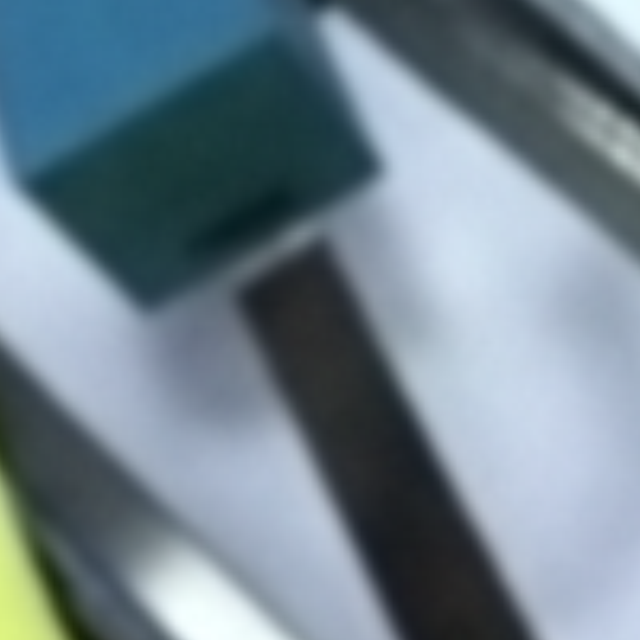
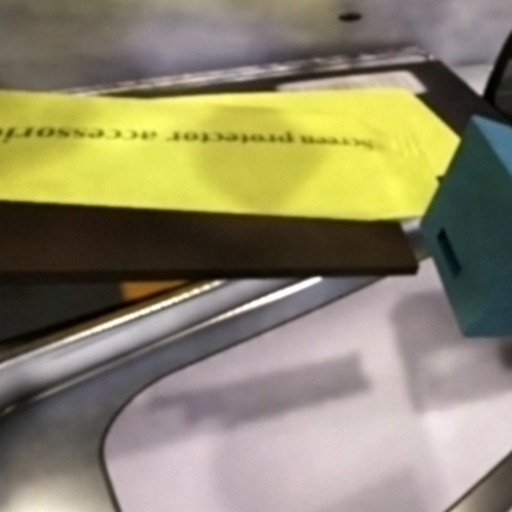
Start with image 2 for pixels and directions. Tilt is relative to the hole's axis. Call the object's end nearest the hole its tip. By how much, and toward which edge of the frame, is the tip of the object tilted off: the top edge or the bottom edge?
6° toward the top edge

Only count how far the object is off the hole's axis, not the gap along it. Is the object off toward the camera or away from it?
toward

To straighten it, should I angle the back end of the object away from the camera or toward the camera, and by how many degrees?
Toward the camera, 2 degrees

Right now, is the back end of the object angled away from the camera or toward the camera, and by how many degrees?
Away from the camera, 2 degrees

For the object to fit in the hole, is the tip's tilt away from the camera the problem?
No
